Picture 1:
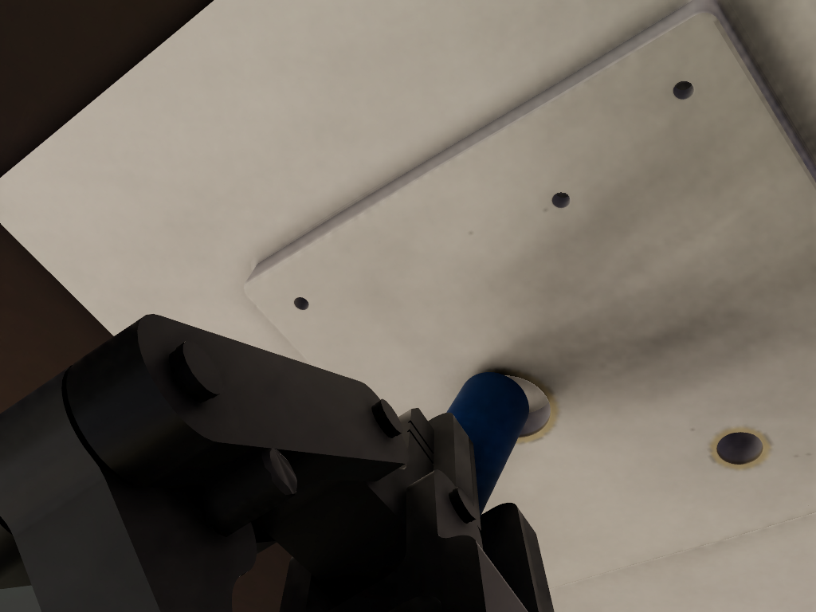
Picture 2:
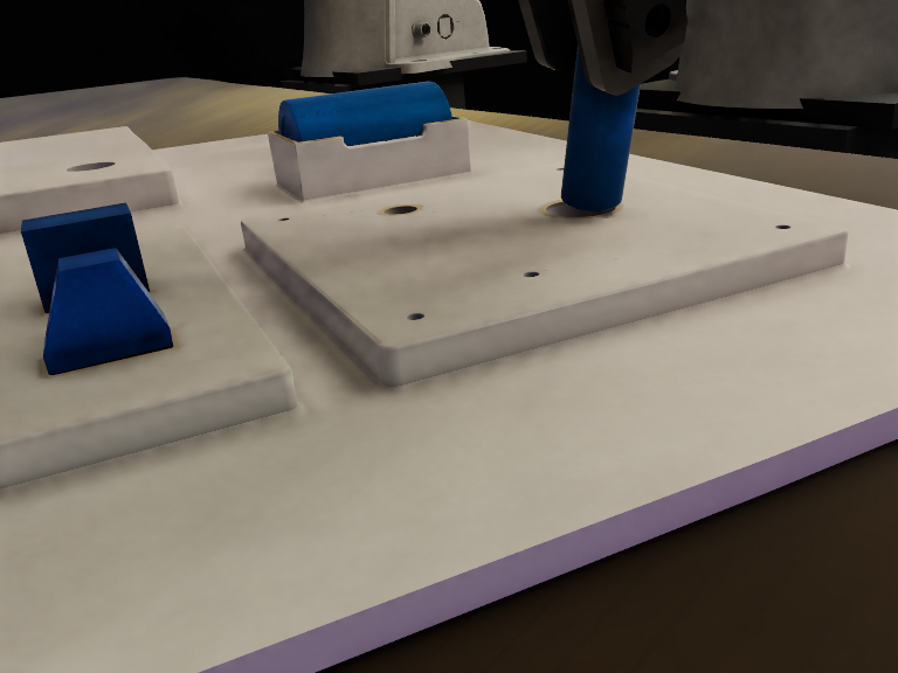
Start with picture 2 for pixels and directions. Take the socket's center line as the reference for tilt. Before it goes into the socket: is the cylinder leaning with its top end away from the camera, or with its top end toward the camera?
toward

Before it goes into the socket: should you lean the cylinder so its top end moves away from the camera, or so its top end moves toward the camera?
away

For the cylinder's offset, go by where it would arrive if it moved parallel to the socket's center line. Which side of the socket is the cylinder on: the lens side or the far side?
the lens side

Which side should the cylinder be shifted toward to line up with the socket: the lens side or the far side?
the far side

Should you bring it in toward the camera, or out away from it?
Out away from it

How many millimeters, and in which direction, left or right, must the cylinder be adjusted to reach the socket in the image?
2.8 mm, left

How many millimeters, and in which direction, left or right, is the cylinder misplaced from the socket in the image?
2.8 mm, right

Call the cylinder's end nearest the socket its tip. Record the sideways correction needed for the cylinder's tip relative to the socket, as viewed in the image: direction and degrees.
Right, 7°

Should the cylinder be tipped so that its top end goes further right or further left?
left
